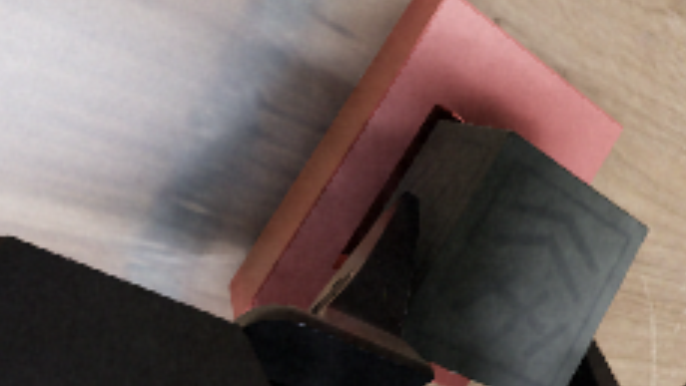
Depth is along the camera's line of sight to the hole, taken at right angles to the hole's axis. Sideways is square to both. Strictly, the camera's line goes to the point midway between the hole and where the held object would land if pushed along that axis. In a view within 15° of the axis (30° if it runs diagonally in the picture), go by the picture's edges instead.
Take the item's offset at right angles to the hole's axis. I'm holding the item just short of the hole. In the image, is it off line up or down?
down
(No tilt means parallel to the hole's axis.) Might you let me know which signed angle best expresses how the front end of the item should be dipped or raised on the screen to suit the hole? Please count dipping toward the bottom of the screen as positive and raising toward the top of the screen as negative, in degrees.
-5°
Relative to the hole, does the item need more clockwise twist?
No.
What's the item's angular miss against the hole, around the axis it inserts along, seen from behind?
2 degrees clockwise
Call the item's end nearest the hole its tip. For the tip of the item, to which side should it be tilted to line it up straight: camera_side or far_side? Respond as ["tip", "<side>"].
["tip", "camera_side"]
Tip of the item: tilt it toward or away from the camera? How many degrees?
Toward, 9°
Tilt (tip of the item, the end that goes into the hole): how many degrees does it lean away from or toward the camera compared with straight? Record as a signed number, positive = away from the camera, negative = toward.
9°
